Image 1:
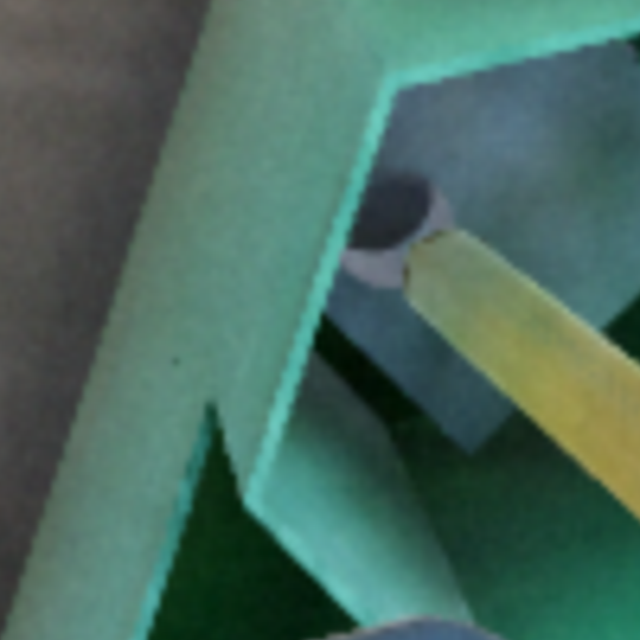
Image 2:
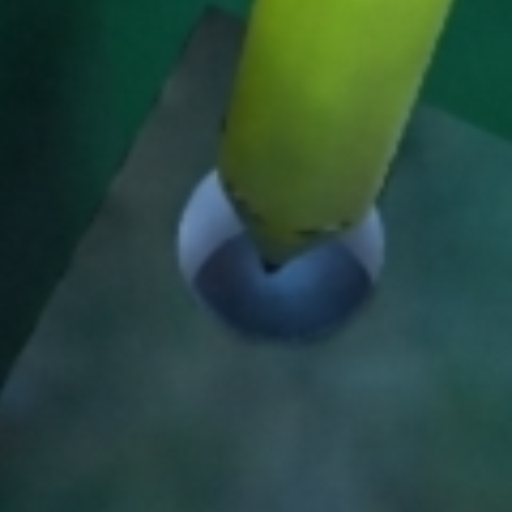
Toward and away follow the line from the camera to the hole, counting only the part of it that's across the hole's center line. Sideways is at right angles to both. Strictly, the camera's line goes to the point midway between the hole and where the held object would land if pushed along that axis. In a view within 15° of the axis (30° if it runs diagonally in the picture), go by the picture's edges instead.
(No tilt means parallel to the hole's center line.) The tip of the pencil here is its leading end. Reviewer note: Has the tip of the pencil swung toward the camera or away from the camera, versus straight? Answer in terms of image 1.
The tip has swung 3° away from the camera.

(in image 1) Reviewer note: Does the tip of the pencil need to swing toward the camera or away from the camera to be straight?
The tip needs to swing 3° toward the camera.

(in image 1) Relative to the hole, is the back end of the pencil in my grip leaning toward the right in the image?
Yes

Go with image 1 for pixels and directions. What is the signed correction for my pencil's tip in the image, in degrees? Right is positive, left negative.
5°

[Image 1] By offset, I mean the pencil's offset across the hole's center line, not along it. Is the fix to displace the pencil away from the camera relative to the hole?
No

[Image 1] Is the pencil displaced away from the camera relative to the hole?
Yes

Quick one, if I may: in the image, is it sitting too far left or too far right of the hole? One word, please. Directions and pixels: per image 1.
right
